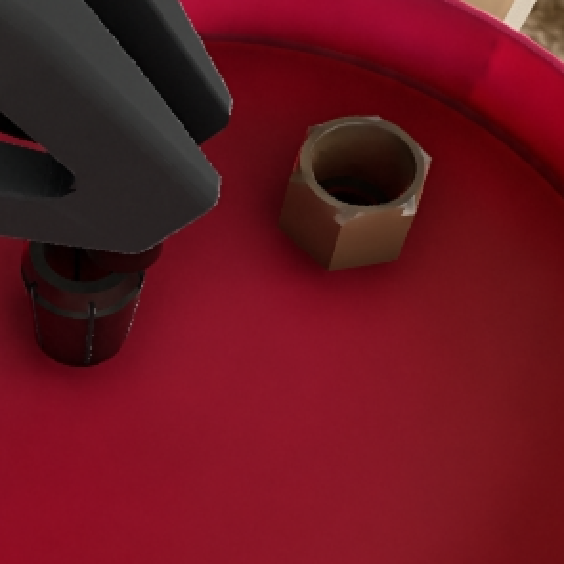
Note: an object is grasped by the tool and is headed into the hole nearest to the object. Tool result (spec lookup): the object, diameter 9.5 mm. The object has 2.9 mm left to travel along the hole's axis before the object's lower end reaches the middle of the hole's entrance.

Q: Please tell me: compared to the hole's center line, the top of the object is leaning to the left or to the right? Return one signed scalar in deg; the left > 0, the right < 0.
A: 1.0

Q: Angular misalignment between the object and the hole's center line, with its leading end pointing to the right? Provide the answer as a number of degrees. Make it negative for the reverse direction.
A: 1.0

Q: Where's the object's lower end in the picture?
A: (123, 242)

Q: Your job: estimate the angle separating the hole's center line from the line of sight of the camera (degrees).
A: 36.6 degrees

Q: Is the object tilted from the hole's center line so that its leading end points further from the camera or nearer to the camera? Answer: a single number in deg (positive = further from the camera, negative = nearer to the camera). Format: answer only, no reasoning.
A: 1.3

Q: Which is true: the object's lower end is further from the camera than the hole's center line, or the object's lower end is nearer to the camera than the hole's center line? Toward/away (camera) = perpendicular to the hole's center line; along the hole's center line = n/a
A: Nearer

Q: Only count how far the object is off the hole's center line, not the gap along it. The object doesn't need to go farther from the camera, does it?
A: Yes, it does.

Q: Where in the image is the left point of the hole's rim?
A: (42, 245)

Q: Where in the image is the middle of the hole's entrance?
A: (84, 247)
